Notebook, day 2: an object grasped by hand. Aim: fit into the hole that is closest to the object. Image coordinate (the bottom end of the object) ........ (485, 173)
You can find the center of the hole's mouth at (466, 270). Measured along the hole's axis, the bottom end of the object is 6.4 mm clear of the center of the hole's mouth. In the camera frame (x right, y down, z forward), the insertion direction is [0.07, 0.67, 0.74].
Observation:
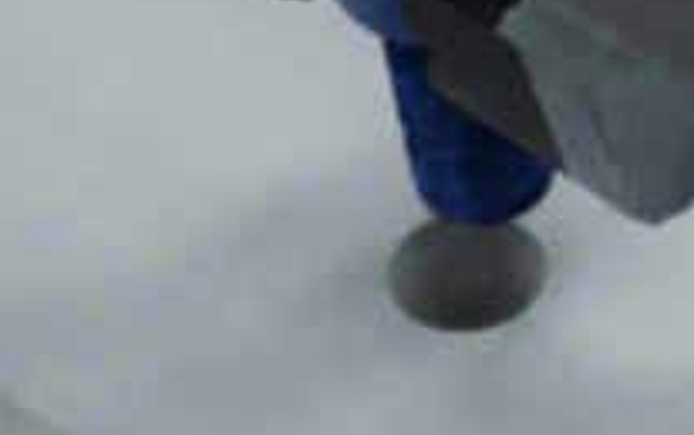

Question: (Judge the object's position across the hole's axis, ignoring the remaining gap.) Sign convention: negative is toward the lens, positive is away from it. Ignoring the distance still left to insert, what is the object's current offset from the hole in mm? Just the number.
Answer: 1.4
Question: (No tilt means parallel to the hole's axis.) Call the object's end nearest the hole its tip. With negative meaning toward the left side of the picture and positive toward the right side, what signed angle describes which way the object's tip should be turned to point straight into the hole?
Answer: -3°
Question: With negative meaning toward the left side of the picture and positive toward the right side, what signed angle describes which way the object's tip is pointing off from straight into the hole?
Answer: +3°
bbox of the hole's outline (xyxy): [388, 212, 545, 328]
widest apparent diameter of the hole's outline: 157 px
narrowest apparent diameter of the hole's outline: 115 px
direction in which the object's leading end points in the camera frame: [0.11, 0.56, 0.82]
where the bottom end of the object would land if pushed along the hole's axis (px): (494, 249)
